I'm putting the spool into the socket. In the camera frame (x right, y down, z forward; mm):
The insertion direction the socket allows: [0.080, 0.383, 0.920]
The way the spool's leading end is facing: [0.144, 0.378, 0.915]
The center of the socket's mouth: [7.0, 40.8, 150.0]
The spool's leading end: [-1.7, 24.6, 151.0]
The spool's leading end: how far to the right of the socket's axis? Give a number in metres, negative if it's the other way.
-0.0083
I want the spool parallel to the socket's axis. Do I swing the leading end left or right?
left
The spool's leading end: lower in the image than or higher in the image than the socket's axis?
higher
